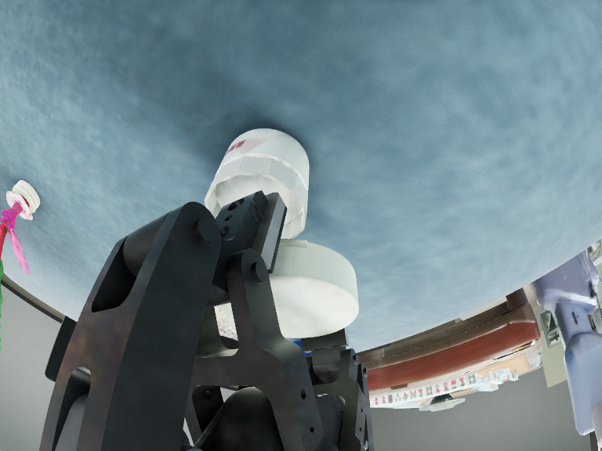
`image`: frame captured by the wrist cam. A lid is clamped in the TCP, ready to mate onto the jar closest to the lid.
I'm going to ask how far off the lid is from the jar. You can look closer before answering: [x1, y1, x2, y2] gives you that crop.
[90, 50, 410, 370]
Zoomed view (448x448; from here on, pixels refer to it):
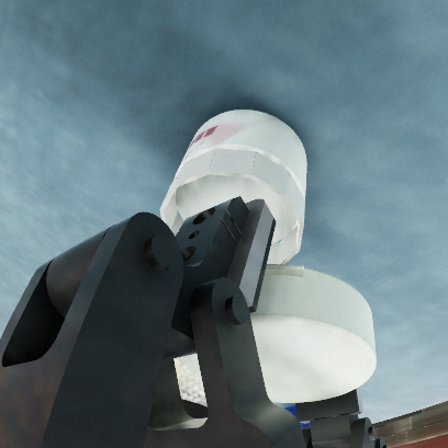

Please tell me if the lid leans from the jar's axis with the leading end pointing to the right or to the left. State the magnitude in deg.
1° left

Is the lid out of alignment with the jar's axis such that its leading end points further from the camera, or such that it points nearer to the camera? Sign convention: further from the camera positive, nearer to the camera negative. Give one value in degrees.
+1

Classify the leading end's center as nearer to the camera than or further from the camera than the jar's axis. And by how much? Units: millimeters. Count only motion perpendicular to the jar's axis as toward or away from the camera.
0 mm

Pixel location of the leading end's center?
(281, 322)

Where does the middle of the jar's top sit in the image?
(230, 230)

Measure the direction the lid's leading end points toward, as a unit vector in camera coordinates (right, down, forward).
[0.03, -0.72, 0.69]

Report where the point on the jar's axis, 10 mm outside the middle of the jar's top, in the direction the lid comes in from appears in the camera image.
(225, 251)

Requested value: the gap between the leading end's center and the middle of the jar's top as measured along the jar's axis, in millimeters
34

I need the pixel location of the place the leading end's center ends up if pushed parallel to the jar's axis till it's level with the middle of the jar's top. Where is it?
(288, 240)

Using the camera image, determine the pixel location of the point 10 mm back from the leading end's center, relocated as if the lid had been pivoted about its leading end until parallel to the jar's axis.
(278, 352)
